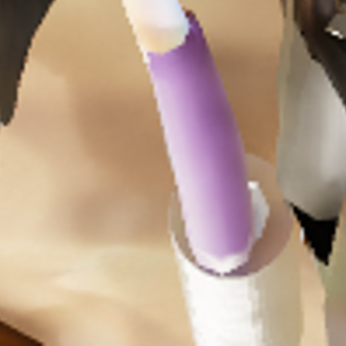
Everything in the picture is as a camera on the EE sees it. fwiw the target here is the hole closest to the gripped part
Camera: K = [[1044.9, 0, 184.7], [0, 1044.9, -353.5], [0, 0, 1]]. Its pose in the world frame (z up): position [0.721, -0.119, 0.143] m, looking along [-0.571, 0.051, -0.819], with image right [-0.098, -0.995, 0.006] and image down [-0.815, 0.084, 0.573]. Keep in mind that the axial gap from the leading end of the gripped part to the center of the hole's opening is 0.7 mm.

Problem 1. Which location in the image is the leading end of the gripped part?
(221, 237)
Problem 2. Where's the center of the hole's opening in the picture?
(231, 211)
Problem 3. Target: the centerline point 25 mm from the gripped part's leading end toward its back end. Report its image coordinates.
(209, 165)
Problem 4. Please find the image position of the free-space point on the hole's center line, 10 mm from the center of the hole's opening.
(227, 184)
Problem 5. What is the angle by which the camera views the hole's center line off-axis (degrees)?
27
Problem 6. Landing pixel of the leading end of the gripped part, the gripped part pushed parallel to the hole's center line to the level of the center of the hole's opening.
(222, 238)
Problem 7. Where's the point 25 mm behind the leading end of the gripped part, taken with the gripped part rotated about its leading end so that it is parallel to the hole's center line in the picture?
(210, 167)
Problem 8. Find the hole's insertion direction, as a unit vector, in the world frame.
[-1.00, 0.00, 0.00]
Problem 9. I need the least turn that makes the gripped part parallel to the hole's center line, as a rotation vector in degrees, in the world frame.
[0, -1, 0]
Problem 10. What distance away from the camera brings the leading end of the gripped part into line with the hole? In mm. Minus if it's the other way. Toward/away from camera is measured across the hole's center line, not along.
4.8
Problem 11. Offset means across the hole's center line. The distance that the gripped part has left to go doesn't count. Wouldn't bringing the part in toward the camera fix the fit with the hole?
No
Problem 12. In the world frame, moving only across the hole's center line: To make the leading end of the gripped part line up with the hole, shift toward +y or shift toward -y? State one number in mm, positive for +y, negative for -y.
-2.0
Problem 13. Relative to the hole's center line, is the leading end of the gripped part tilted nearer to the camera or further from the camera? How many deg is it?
1° nearer
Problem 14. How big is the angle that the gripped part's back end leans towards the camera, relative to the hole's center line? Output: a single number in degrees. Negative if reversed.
-1
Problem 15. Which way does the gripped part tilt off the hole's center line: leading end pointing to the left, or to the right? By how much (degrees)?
0°
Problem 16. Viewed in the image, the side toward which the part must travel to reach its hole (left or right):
Right
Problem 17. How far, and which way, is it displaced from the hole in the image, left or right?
2.6 mm left
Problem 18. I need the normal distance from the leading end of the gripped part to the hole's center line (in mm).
5.5
